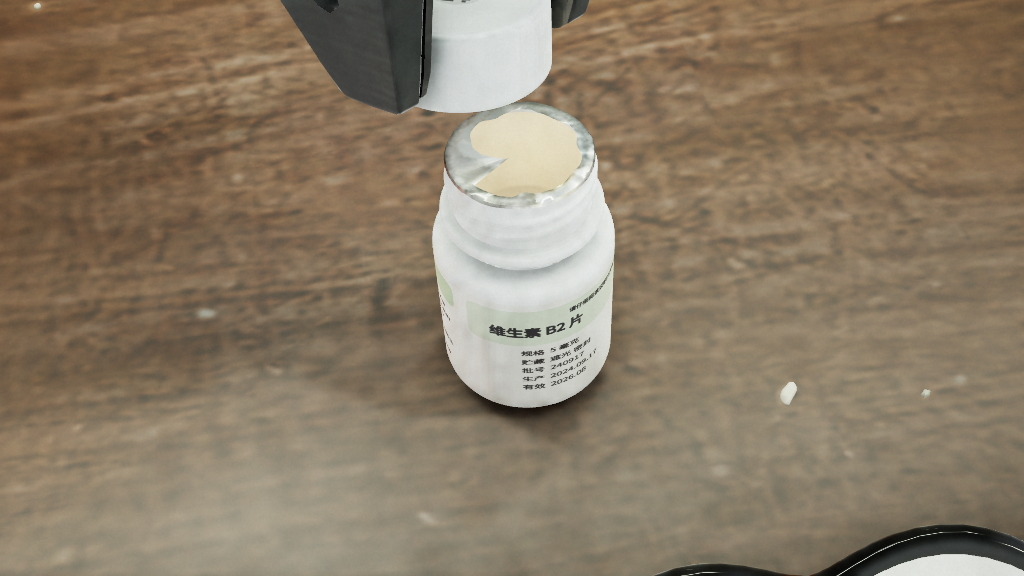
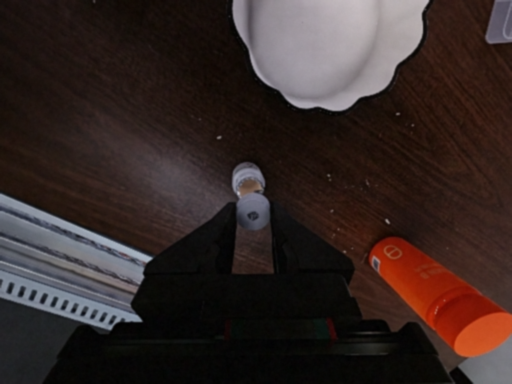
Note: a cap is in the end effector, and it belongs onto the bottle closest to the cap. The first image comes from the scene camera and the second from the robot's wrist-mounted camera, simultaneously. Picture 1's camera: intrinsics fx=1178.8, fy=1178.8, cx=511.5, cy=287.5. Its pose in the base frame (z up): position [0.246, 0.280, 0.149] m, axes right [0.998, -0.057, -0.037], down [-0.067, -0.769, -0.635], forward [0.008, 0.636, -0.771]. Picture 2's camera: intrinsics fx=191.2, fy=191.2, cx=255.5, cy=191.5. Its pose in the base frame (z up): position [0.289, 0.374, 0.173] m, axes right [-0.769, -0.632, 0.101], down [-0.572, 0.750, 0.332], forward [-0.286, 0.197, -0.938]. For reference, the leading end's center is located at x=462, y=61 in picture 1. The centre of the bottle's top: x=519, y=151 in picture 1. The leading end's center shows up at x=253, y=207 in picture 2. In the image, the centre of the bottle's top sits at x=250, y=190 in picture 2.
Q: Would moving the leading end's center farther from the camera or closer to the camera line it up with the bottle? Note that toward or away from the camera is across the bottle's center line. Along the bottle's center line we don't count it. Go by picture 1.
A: Closer
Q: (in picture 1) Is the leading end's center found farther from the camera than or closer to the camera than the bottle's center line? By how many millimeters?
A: 7 mm farther
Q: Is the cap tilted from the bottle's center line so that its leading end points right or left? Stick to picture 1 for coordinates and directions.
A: Left
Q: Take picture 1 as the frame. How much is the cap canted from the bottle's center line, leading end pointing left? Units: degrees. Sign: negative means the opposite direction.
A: +1.6
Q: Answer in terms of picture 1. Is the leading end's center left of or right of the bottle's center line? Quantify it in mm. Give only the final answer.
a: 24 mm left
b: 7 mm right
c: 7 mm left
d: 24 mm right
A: c
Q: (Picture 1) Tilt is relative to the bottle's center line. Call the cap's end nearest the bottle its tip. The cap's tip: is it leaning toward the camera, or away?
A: toward
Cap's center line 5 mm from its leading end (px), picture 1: x=461, y=31
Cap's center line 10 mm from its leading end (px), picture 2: x=253, y=214
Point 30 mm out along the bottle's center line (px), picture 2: x=253, y=205
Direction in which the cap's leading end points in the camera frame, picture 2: [0.00, -0.40, 0.92]
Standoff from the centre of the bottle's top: 12 mm
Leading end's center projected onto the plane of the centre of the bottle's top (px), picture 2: x=252, y=202
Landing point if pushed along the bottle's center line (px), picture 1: x=468, y=123
